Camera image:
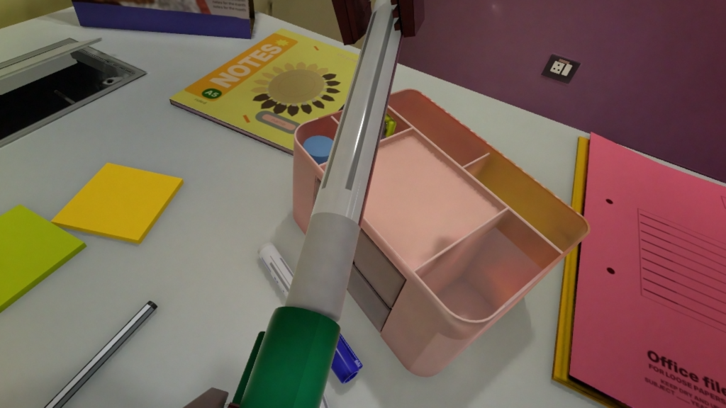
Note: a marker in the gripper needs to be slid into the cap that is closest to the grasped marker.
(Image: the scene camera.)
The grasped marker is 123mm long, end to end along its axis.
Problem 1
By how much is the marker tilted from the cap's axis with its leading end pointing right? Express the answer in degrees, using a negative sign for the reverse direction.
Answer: 2.8

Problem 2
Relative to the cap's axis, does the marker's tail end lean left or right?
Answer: left

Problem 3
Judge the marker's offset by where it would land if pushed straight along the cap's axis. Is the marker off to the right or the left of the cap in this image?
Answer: The right

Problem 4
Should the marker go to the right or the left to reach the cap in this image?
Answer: The left

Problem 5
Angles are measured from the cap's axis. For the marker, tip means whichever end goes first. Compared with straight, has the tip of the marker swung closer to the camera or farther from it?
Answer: farther

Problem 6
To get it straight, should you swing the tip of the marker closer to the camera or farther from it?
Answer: closer

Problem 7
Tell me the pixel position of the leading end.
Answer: [311, 316]

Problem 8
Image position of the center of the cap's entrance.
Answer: [307, 321]

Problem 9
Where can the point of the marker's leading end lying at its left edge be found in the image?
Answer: [283, 309]

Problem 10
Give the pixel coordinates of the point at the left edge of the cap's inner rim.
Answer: [276, 312]

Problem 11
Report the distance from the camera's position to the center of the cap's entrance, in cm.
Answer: 8.9 cm

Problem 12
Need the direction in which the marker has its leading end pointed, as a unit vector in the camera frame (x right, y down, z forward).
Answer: [-0.19, 0.85, -0.48]

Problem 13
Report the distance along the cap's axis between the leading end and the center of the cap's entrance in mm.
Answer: 1.5 mm

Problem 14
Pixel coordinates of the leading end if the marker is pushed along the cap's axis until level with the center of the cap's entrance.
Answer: [309, 322]

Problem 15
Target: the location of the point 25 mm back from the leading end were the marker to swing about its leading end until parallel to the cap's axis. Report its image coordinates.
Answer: [338, 228]

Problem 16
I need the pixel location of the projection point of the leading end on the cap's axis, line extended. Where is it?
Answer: [309, 314]
